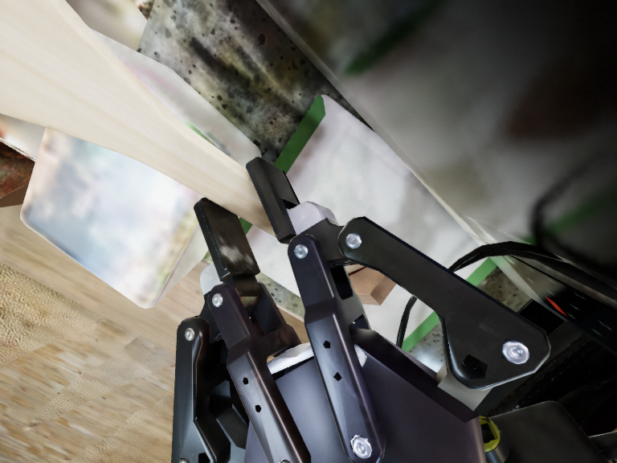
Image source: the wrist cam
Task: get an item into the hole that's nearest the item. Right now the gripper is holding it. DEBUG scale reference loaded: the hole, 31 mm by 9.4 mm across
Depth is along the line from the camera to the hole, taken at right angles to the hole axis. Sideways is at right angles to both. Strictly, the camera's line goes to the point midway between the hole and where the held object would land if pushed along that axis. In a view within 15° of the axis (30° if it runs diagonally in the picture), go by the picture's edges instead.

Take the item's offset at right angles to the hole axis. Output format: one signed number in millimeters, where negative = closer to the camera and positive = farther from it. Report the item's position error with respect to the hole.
-6.0
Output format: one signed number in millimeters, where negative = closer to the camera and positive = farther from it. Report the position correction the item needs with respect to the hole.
6.0
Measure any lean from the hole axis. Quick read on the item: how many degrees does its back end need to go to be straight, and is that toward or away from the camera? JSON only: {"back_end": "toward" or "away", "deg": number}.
{"back_end": "away", "deg": 12}
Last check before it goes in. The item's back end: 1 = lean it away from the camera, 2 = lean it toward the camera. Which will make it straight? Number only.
1
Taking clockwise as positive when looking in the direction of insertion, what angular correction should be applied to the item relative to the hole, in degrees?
-5°
